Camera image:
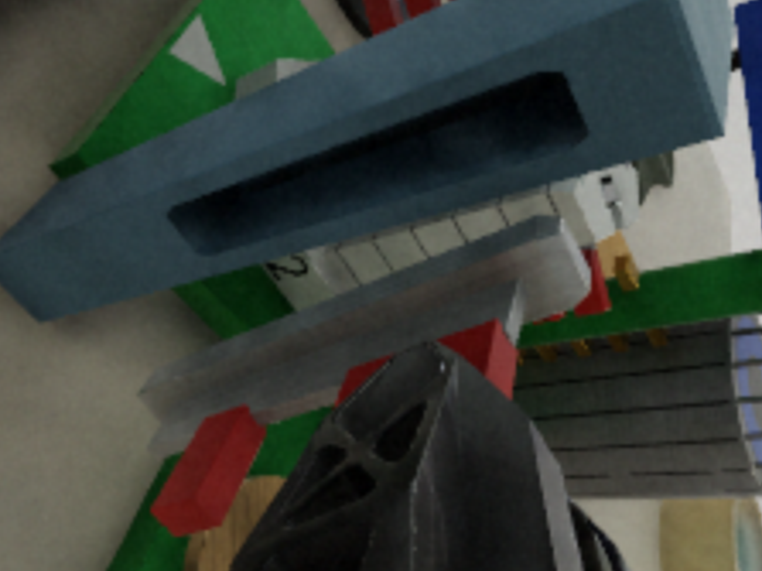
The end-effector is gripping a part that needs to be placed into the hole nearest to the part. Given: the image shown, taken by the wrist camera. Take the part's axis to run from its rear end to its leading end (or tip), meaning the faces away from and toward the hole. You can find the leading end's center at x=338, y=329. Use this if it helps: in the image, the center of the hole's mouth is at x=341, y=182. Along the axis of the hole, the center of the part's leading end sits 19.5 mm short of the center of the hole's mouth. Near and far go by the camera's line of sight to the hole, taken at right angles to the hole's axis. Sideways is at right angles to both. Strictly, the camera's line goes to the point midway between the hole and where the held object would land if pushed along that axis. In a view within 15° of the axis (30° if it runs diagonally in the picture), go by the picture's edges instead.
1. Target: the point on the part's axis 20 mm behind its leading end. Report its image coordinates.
x=301, y=412

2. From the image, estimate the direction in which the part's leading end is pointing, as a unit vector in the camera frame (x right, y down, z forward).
[0.25, -0.59, 0.77]

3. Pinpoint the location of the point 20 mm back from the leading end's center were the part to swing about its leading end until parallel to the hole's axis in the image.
x=289, y=424

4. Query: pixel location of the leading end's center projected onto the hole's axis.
x=295, y=256

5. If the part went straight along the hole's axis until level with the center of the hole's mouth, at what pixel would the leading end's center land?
x=378, y=253

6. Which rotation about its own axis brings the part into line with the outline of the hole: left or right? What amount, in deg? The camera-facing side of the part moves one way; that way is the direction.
right, 3°

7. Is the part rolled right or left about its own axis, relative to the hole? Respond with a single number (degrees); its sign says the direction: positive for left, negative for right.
+3

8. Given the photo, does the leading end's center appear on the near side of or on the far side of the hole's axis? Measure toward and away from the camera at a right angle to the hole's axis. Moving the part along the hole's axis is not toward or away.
far side

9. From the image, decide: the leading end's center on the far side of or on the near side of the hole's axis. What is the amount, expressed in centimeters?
far side, 1.1 cm

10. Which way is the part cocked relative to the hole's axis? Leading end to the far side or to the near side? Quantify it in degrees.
far side, 11°

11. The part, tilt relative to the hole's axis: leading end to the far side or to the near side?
far side
